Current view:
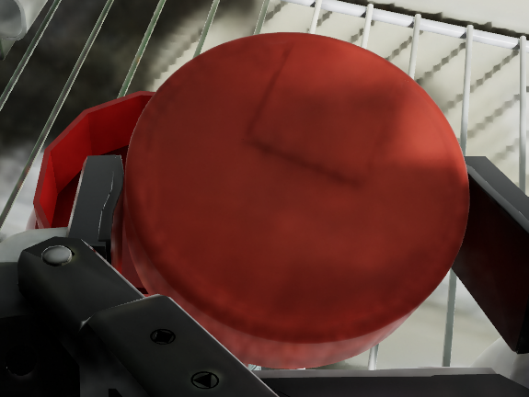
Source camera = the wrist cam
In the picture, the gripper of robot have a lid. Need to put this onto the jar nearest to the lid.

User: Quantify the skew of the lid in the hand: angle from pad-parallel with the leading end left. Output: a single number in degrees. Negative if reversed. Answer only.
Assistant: -1.2
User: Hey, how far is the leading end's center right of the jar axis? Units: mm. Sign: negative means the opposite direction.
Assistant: +27
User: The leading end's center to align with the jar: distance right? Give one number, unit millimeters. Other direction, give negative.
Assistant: -27
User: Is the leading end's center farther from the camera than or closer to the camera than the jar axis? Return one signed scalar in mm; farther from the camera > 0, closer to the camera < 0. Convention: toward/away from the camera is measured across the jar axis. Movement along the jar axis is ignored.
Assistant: -12
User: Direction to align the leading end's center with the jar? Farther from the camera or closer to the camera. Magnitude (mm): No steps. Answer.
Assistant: farther, 12 mm
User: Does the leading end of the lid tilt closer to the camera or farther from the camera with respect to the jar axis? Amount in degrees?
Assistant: farther, 11.0°
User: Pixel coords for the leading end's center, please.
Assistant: [280, 213]
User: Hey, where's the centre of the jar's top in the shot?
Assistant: [160, 183]
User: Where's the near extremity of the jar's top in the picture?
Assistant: [140, 296]
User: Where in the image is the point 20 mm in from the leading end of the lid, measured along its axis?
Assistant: [294, 174]
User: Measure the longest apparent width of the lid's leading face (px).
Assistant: 314 px
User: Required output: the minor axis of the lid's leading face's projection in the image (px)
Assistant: 284 px
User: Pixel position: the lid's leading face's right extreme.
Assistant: [437, 235]
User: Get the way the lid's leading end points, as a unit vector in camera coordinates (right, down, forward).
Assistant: [-0.01, 0.46, 0.89]
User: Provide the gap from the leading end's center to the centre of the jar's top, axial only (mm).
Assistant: 12 mm
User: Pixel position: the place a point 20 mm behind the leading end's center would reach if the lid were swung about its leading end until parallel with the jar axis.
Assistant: [294, 156]
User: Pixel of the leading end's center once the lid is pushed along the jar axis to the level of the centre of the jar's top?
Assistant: [273, 243]
